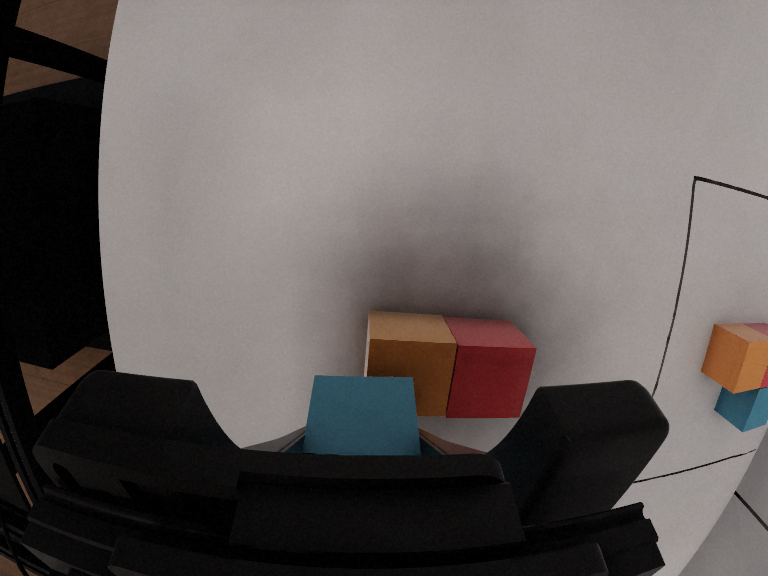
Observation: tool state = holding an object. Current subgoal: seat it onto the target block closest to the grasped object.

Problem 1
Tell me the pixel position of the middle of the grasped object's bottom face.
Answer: (363,409)

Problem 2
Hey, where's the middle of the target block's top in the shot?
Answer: (409,380)

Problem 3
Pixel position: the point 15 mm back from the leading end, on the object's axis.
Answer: (362,435)

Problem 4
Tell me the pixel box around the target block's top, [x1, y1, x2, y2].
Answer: [363, 337, 457, 417]

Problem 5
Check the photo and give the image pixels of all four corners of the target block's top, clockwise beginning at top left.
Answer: (369,337), (457,343), (444,417), (363,414)

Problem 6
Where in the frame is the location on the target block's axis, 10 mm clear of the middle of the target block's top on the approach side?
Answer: (411,391)

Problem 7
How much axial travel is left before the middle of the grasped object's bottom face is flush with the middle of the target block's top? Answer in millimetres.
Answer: 15.3 mm

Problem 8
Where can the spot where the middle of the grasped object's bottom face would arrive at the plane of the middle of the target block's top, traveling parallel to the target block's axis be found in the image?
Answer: (363,392)

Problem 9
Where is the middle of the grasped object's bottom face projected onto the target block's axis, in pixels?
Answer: (412,397)

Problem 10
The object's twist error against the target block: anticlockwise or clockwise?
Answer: The twist error is anticlockwise.

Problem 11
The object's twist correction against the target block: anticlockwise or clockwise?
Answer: The twist correction is clockwise.

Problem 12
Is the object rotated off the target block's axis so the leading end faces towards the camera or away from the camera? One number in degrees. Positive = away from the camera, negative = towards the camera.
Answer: -14

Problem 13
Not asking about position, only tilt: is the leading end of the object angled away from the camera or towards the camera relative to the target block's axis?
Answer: towards

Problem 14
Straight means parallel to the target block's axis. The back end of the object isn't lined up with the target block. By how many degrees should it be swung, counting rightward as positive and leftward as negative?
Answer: +2°

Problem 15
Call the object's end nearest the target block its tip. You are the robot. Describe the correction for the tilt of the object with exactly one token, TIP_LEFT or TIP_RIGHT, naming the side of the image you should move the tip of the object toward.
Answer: TIP_LEFT

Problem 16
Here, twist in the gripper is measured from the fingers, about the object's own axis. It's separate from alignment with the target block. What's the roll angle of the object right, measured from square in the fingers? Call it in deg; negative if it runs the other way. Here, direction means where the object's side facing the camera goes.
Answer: -1

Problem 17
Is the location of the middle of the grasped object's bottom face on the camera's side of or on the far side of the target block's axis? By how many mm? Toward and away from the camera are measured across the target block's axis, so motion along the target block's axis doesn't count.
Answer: 3.9 mm to the far side

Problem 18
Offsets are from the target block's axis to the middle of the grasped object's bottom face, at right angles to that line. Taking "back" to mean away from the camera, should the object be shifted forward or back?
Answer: forward
